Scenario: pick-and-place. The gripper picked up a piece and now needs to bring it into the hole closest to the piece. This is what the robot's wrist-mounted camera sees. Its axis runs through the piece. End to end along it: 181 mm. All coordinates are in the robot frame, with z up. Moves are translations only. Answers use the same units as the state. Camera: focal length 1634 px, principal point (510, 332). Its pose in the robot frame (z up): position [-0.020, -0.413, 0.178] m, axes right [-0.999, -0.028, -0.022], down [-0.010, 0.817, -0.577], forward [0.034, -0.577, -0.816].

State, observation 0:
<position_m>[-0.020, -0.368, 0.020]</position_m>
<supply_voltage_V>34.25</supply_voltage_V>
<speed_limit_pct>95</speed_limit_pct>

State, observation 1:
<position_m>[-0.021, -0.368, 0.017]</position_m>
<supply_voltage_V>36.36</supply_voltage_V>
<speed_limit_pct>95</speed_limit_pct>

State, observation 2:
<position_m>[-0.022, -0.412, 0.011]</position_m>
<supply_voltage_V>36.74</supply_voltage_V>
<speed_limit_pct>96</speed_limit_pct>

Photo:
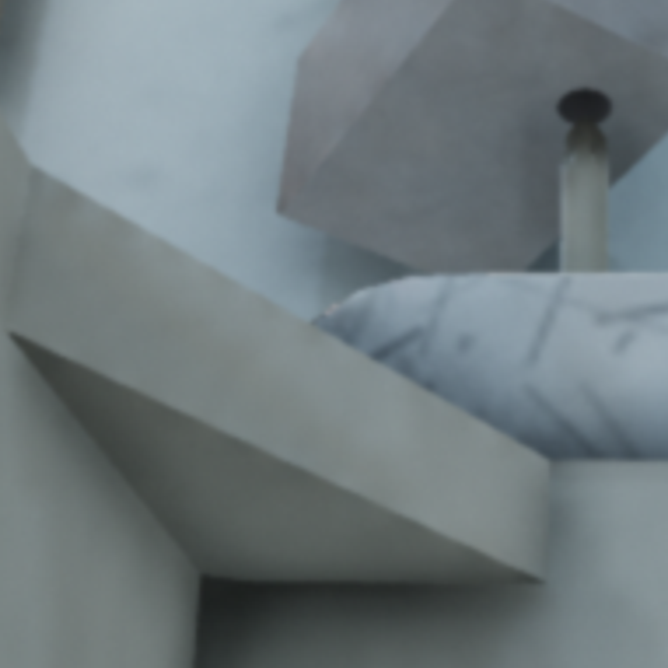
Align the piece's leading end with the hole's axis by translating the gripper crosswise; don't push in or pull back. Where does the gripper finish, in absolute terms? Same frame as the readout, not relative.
[-0.022, -0.412, 0.011]
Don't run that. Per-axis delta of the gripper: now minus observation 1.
[-0.001, -0.044, -0.006]
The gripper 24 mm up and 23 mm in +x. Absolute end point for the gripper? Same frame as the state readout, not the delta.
[0.001, -0.412, 0.035]
